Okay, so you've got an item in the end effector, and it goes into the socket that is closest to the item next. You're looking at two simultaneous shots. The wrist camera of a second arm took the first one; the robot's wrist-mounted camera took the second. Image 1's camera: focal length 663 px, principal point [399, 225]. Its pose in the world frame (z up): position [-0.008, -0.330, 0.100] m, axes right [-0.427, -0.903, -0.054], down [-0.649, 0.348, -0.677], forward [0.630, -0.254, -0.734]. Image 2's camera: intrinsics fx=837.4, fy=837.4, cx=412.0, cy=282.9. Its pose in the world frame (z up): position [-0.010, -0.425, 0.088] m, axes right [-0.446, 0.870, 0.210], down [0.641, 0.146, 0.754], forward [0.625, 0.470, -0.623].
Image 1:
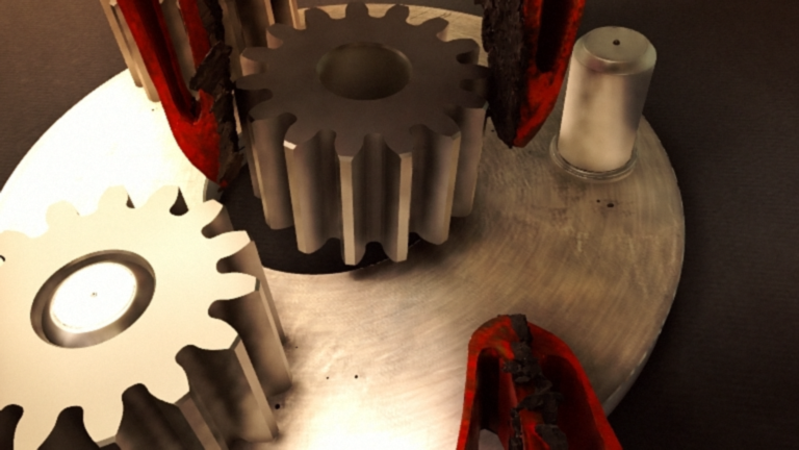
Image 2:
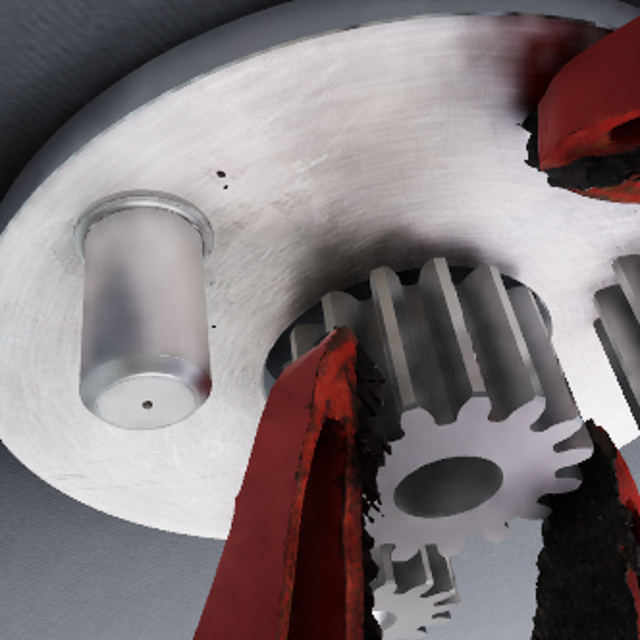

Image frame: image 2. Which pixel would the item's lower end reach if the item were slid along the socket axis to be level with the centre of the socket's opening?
[409, 331]
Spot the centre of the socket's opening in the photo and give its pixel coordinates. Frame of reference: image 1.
[329, 175]
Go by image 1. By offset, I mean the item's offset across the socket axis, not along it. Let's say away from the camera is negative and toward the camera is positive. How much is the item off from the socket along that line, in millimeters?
+7 mm
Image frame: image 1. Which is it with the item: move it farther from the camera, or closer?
Move it farther from the camera, 7 mm.
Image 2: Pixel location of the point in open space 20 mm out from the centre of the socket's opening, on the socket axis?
[436, 467]
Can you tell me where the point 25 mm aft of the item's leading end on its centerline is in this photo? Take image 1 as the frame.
[364, 71]
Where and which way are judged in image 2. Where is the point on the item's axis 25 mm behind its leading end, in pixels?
[448, 486]
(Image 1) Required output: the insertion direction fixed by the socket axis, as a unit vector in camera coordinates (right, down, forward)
[0.05, 0.68, 0.73]
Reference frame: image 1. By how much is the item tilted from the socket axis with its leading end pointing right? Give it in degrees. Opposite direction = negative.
-4
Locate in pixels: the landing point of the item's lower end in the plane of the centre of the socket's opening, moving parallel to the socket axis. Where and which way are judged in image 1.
[368, 194]
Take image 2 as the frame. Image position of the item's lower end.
[415, 352]
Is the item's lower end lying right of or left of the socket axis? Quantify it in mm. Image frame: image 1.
Right, 7 mm
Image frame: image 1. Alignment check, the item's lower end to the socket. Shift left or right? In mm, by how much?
Left, 7 mm
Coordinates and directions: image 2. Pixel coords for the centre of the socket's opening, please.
[410, 365]
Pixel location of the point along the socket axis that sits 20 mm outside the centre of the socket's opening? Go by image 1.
[315, 94]
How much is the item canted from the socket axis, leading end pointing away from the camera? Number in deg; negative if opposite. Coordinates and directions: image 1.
3
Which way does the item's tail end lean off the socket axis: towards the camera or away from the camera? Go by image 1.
Towards
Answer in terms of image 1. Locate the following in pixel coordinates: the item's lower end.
[366, 178]
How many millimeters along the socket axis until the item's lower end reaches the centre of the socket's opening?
4 mm
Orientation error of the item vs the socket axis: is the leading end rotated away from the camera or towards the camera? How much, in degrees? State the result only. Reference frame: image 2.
Away, 5 degrees
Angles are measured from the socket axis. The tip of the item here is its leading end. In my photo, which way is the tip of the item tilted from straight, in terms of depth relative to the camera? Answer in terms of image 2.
Away from the camera
